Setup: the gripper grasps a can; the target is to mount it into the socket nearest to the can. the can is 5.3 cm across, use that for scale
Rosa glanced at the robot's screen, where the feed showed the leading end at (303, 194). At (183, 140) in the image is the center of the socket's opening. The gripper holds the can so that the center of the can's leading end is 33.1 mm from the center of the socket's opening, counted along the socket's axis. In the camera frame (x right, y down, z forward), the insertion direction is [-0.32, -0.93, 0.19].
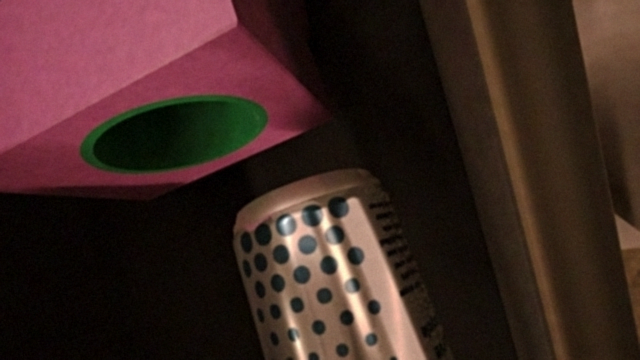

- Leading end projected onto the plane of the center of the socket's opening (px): (273, 106)
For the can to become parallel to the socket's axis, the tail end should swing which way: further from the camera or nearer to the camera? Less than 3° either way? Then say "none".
none
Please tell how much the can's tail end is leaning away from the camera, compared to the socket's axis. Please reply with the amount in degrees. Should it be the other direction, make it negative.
-1
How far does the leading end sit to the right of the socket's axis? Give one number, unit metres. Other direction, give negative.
0.034
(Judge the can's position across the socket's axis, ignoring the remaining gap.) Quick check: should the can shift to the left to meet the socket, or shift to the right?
It should shift to the left.
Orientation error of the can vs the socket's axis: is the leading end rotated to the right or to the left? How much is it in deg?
0°
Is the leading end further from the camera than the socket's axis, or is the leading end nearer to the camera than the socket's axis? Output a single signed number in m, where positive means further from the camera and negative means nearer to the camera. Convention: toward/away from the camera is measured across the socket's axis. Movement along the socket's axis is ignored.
-0.009
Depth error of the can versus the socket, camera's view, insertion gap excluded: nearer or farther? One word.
nearer
